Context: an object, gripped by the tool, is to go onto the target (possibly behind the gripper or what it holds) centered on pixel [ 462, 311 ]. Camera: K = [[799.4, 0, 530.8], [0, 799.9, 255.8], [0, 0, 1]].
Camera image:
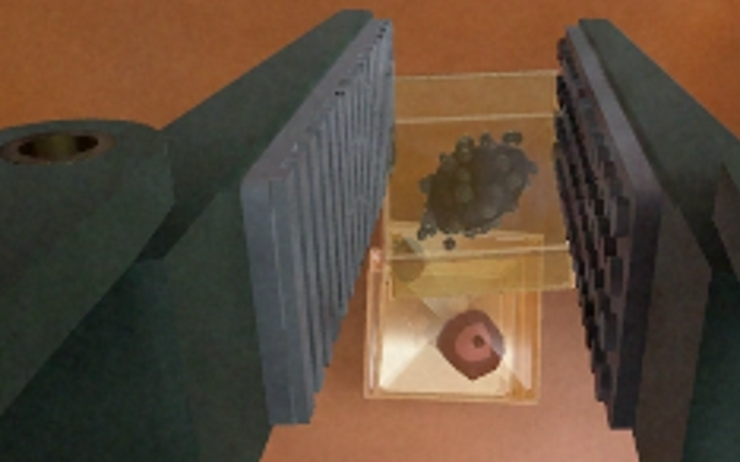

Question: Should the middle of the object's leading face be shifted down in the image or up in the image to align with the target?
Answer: Down
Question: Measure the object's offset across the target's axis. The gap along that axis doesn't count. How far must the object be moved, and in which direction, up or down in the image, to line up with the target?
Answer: 15.6 mm down
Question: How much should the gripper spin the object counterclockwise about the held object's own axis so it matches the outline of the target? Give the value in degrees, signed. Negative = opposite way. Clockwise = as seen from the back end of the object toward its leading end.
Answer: -6
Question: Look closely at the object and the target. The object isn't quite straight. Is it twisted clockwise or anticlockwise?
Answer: anticlockwise
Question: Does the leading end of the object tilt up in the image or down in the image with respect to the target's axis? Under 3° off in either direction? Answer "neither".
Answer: Down
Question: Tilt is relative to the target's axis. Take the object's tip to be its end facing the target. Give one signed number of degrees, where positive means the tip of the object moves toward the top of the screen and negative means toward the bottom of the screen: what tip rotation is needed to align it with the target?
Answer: 8
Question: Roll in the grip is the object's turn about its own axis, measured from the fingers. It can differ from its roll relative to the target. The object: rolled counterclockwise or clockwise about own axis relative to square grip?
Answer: Counterclockwise
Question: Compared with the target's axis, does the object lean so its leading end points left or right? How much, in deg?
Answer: Right, 11°
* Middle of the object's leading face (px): (476, 202)
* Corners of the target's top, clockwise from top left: (385, 218), (544, 233), (540, 405), (372, 398)
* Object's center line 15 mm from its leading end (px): (475, 161)
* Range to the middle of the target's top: 14.4 cm
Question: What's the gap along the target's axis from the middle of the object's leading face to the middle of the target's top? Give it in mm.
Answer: Hard to tell when looking along the axis: roughly 13 to 28 mm. A look from the side would help.
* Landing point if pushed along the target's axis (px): (459, 227)
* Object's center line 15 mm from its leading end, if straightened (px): (495, 175)
